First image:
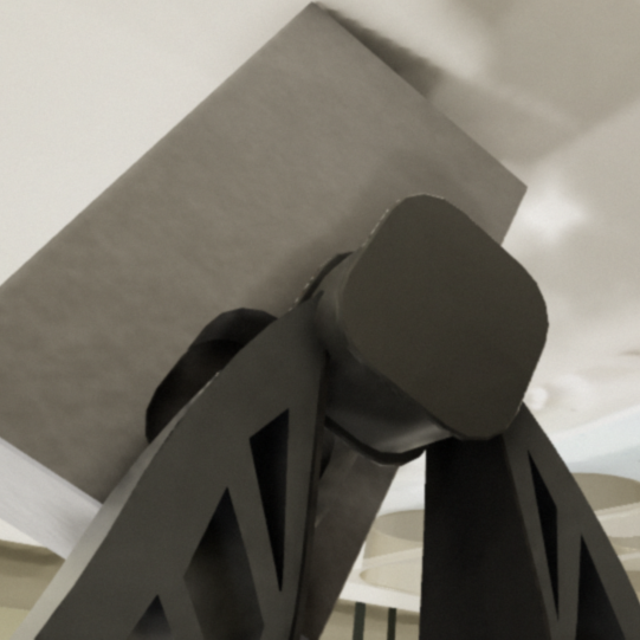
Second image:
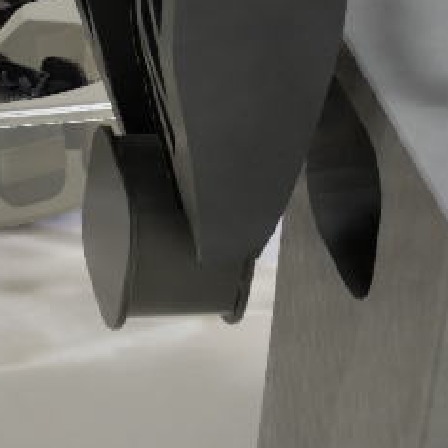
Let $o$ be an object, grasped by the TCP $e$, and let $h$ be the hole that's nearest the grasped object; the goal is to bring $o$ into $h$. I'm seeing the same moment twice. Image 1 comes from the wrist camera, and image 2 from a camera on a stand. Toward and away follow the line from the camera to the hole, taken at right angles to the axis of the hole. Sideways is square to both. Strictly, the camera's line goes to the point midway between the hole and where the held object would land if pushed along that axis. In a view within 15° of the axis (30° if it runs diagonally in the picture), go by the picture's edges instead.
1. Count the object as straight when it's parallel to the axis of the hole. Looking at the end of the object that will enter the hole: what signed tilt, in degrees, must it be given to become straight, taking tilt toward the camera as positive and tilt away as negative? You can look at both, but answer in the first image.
4°

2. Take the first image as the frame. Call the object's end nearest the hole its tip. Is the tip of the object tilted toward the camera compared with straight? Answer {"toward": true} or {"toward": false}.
{"toward": false}

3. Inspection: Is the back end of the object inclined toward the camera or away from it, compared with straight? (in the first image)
The back end is inclined 4° toward the camera.

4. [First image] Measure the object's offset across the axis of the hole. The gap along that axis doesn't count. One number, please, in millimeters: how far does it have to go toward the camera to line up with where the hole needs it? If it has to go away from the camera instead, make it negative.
+10.8 mm

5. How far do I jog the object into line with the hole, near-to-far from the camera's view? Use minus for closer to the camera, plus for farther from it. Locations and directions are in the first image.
-10.8 mm

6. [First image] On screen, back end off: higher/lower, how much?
Lower, 4°
